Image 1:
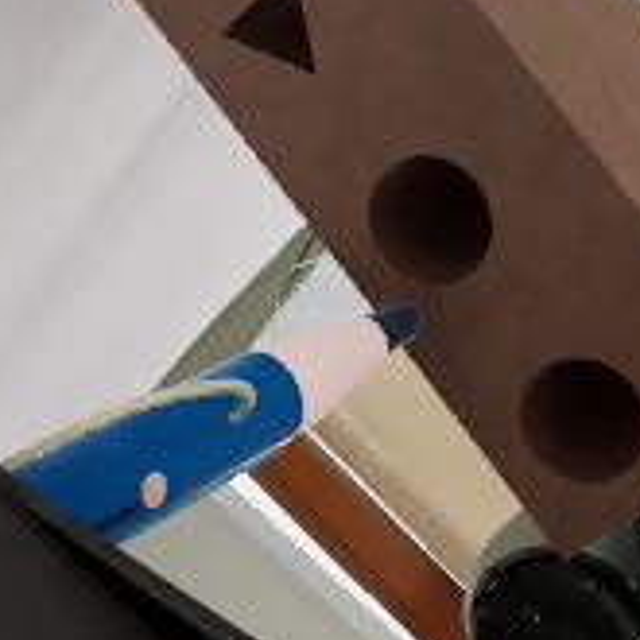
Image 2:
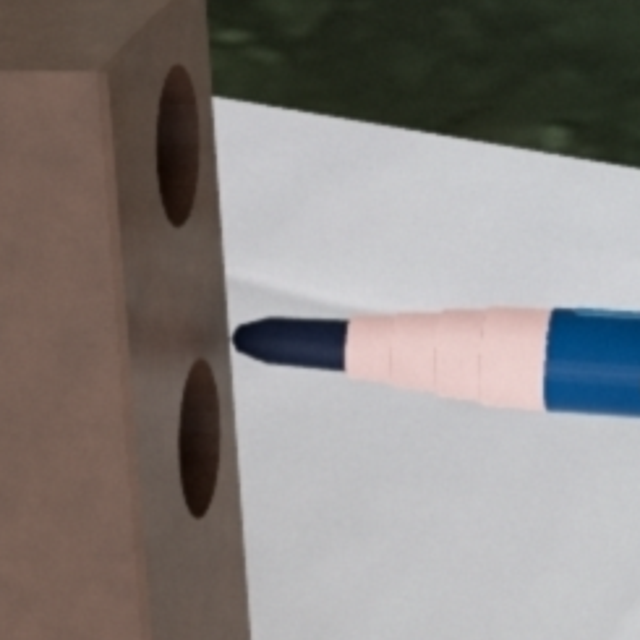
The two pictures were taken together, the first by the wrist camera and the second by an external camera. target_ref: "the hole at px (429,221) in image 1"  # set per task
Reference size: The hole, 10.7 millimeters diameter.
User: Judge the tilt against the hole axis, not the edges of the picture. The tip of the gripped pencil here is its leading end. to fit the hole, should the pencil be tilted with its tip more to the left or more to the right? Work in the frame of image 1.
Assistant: left

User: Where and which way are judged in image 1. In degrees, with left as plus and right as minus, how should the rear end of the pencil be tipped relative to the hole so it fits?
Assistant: -6°

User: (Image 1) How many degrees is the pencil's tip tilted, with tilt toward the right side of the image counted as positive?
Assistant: 6°

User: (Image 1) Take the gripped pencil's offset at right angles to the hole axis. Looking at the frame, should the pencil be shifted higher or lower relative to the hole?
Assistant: Higher

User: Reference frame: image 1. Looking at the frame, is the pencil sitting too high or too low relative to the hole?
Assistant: Too low

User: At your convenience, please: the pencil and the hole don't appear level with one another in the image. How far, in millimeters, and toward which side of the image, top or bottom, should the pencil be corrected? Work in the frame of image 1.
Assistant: Toward the top, 8 mm
